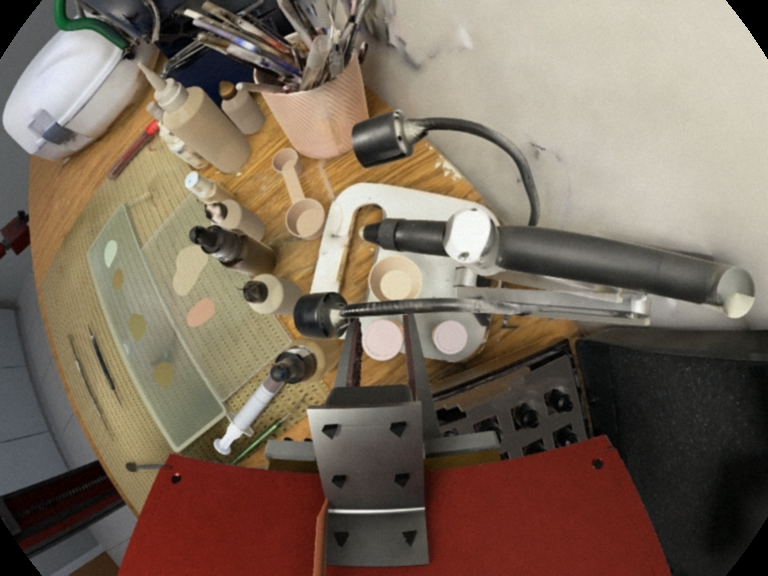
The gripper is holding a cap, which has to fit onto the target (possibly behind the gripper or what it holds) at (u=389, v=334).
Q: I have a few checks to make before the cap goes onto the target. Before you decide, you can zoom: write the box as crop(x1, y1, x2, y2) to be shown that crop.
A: crop(340, 290, 440, 390)
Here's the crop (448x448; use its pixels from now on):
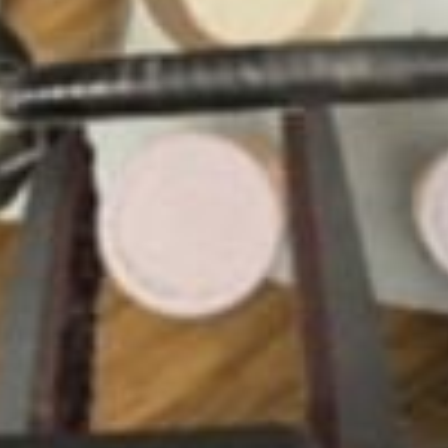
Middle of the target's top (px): x=220, y=199
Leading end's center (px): x=191, y=225
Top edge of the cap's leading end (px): x=192, y=135
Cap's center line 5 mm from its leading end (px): x=188, y=223
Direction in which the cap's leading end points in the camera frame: [0.06, 0.24, 0.97]
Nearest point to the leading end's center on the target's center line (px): x=209, y=213
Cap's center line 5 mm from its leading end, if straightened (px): x=188, y=228
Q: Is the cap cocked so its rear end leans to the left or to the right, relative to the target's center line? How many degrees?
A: Hard to tell from this view: probably between 16° left and 12° right. I'd look again from closer, or from another side.
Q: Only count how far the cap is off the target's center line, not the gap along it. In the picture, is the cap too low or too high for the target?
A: It's too low in the picture.
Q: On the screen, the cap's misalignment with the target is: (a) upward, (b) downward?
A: (b) downward
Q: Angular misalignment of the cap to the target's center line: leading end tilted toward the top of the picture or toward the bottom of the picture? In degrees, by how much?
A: Can't tell exactly from this view: probably between 9° up and 19° down. A closer look or another angle would help.
